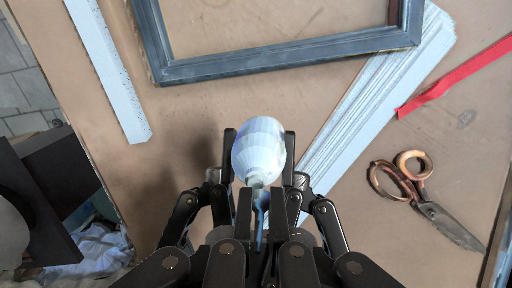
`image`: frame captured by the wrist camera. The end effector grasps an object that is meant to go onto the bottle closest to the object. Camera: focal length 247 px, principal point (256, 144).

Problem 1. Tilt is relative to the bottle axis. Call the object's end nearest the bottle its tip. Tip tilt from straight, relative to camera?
11° toward the camera.

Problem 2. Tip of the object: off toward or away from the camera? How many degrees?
Toward, 11°

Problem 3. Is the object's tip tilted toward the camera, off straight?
Yes.

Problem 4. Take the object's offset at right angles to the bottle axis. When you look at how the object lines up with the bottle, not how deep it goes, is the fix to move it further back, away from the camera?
No

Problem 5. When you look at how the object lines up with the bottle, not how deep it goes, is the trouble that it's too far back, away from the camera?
Yes

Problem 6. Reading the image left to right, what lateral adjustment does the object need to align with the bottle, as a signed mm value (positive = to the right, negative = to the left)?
-3.4 mm
